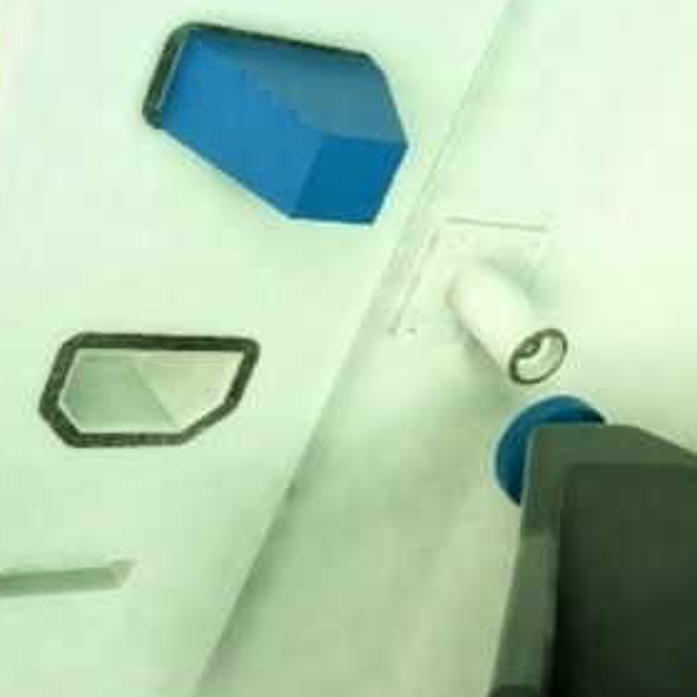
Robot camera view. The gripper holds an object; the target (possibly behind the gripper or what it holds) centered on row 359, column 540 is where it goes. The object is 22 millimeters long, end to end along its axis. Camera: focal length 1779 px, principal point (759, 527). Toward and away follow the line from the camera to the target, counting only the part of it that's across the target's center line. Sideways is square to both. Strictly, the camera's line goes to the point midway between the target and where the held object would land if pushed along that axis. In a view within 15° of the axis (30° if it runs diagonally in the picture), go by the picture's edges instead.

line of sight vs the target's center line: 54°
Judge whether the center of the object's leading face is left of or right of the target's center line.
left
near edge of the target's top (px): (526, 342)
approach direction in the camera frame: [-0.60, -0.65, 0.46]
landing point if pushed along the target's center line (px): (500, 395)
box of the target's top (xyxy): [510, 330, 569, 386]
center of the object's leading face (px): (546, 448)
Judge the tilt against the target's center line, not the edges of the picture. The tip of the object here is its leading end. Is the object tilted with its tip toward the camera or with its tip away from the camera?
It's tilted 13° with its tip away from the camera.
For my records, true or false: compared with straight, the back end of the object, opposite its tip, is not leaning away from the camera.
True
